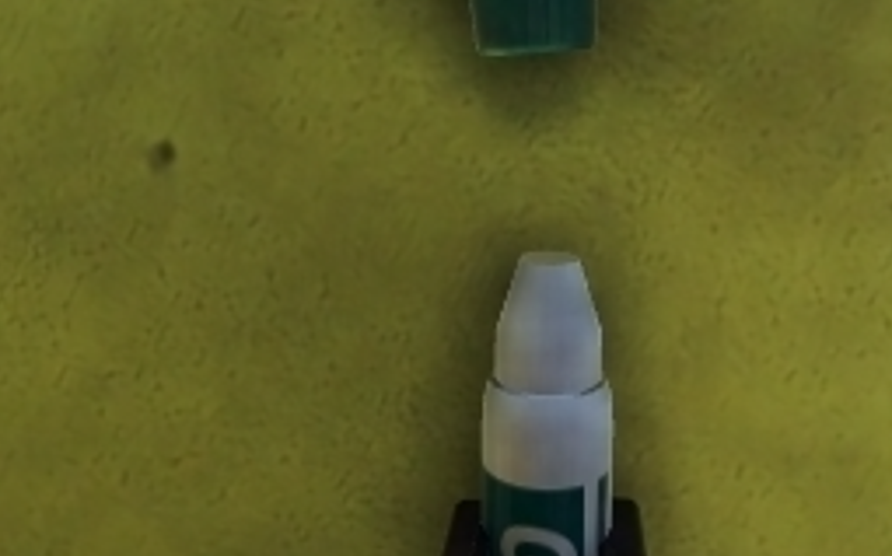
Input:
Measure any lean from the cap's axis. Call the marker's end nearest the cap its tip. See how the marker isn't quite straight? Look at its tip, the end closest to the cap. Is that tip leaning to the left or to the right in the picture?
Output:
Right
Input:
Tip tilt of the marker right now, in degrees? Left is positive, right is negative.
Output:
-4°
